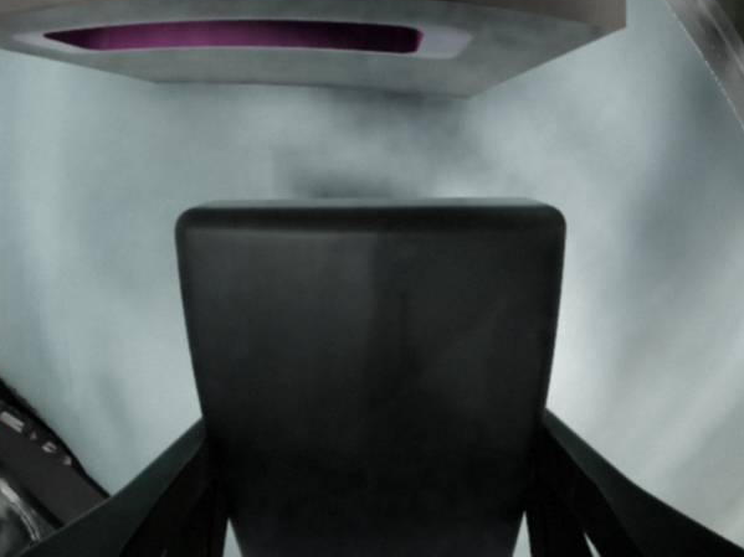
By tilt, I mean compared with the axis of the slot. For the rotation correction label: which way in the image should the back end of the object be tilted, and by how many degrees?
Left, 5°
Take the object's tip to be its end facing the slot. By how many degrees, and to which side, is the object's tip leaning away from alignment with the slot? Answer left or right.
5 degrees, left
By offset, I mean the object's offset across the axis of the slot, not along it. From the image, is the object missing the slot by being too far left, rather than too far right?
No
